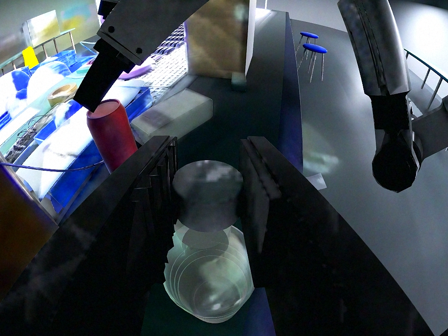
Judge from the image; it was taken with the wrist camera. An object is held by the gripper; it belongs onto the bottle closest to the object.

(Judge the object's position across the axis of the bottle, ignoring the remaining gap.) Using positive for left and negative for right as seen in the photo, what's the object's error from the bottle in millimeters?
-3 mm
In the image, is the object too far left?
No
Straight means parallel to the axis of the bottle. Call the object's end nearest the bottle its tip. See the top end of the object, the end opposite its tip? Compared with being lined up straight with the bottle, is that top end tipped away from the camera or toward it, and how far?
Away from the camera, 12.9 degrees.
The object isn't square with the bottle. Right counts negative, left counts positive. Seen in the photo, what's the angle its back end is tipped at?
-3.3°
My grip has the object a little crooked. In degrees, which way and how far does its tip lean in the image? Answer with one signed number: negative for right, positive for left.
3.3°
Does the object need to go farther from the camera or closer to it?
Closer to the camera, by 3 mm.
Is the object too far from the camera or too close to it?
Too far from the camera, by 3 mm.
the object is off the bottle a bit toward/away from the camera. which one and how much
away, 3 mm
